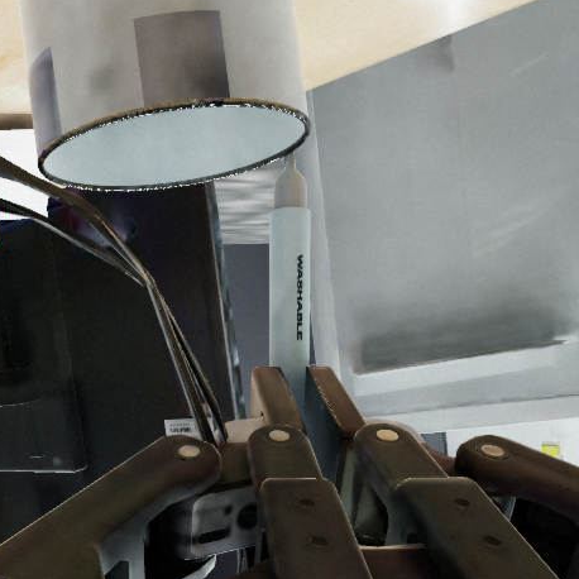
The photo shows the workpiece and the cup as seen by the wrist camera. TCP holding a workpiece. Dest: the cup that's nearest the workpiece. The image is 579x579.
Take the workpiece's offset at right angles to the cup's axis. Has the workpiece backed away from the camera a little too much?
No
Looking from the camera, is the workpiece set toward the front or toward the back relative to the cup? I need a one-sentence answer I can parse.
It is set toward the front.
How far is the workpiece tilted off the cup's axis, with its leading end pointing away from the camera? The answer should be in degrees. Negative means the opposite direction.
+5
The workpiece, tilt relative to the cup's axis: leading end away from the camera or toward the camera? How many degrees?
away, 5 degrees
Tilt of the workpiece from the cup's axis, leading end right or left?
right
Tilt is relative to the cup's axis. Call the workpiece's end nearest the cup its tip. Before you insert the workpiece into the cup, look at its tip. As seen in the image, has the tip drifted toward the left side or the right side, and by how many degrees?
The right side, 7 degrees
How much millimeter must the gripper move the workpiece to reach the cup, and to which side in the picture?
30.6 mm to the left
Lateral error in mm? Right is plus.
30.6 mm
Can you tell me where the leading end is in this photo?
(290, 155)
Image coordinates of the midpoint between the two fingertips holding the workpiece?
(287, 399)
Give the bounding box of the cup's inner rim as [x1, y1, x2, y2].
[44, 105, 305, 190]
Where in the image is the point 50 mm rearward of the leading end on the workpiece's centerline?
(288, 346)
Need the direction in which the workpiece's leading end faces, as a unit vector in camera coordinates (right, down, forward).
[0.00, -1.00, -0.04]
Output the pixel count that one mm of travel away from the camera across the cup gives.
1.1
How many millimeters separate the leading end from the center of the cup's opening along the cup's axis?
5.2 mm
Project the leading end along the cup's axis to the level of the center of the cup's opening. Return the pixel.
(288, 134)
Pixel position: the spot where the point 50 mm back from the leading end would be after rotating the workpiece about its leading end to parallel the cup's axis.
(309, 345)
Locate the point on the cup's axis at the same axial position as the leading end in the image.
(176, 175)
